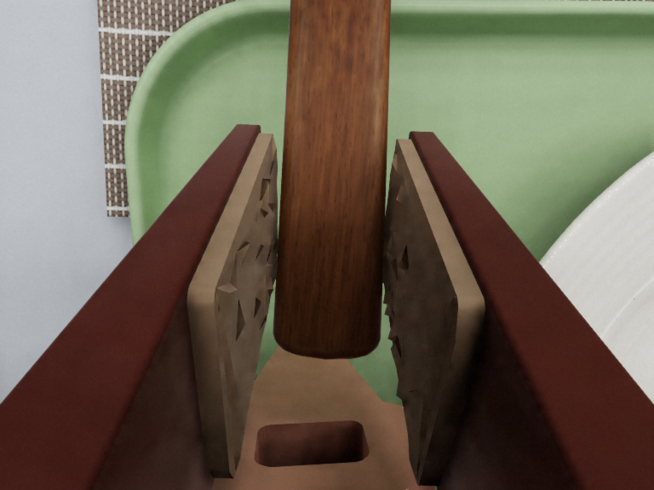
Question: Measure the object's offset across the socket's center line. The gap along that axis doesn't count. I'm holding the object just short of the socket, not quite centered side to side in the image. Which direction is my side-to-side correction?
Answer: Leftward.

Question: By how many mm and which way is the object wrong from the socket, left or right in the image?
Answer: 3 mm right

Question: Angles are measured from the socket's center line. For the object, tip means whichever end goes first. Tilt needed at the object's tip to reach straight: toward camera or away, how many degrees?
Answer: Away, 5°

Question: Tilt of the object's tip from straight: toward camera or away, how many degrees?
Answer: Toward, 5°

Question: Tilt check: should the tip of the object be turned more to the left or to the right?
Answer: right

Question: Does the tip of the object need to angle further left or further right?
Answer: Further right
